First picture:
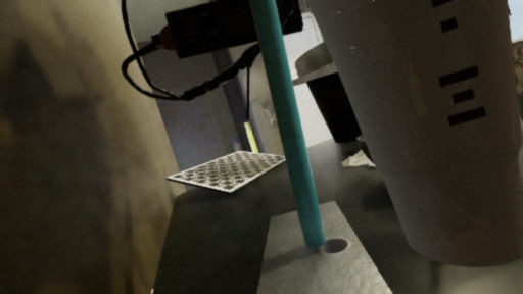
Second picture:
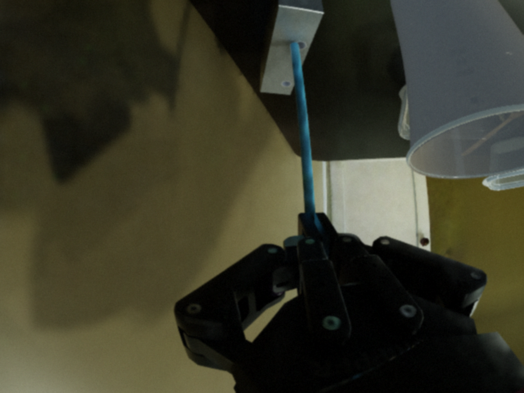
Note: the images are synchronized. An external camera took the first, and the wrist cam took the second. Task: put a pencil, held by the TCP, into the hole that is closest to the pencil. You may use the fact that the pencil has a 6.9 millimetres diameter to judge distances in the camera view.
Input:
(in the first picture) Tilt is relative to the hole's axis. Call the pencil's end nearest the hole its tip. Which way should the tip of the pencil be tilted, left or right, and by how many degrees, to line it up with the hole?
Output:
Right, 5 degrees

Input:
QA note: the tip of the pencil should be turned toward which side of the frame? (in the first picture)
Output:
Right

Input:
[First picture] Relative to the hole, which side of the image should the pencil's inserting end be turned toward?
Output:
Right

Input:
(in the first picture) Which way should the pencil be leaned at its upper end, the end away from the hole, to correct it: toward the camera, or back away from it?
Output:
Back away from it

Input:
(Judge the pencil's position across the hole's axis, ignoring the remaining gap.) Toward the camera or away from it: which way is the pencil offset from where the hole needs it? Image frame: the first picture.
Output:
Away

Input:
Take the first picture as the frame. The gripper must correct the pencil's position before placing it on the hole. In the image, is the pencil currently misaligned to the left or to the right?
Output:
To the left
